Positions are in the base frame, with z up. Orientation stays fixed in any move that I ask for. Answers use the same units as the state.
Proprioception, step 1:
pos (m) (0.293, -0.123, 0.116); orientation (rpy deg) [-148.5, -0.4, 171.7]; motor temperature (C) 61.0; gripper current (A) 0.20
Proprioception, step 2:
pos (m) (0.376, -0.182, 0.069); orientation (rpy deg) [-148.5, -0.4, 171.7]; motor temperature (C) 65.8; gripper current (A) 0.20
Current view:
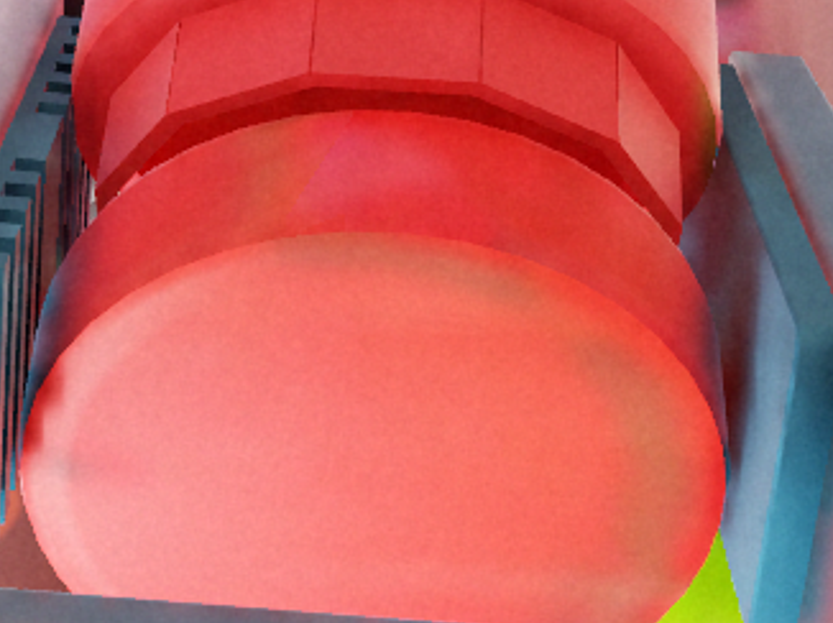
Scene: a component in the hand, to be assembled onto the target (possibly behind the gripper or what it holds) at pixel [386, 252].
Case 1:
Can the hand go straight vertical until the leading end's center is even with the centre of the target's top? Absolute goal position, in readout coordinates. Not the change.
(0.376, -0.182, 0.062)
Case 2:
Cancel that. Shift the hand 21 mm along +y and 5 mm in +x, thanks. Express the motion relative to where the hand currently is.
(0.005, 0.021, 0.000)
